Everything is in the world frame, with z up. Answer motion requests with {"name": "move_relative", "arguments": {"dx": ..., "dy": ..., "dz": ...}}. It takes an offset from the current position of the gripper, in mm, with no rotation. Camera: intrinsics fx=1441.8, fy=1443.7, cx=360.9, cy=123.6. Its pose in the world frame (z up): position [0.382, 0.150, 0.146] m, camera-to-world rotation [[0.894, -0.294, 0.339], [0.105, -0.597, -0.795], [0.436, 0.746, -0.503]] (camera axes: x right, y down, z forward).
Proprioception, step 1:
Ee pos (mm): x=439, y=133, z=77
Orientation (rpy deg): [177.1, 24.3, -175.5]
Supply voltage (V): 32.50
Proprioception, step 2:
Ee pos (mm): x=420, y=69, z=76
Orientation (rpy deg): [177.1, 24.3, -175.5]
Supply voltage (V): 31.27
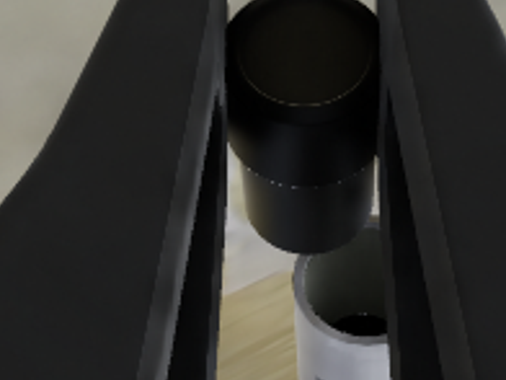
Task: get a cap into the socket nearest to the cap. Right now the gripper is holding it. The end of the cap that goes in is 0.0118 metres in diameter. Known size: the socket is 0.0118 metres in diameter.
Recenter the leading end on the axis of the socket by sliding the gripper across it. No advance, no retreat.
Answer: {"name": "move_relative", "arguments": {"dx": 3, "dy": 0, "dz": 5}}
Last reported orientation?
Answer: [177.1, 24.3, -175.5]
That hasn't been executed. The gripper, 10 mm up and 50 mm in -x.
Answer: {"name": "move_relative", "arguments": {"dx": -50, "dy": 0, "dz": 10}}
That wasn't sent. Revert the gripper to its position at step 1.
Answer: {"name": "move_relative", "arguments": {"dx": 19, "dy": 64, "dz": 1}}
